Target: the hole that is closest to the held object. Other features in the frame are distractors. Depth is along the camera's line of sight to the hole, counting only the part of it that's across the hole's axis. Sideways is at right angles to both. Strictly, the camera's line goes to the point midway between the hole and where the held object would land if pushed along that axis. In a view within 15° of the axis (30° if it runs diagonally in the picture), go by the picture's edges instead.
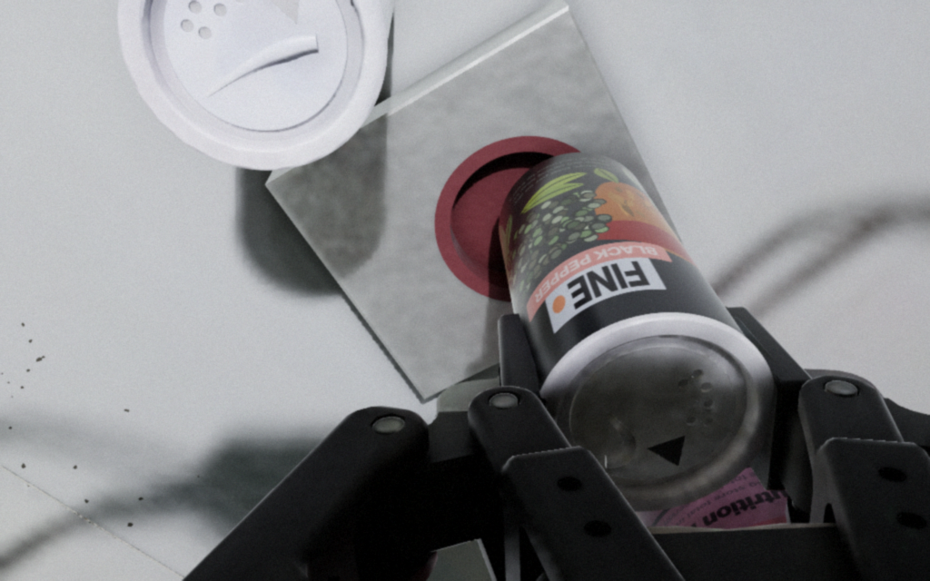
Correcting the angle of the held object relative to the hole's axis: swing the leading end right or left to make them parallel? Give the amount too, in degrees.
Left, 0.4 degrees
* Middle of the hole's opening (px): (524, 223)
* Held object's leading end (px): (574, 224)
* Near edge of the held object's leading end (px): (551, 157)
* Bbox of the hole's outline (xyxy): [450, 151, 598, 289]
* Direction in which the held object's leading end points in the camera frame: [-0.04, -0.47, 0.88]

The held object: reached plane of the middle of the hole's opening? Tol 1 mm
No
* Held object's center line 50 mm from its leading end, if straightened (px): (612, 316)
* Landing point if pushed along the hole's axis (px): (570, 215)
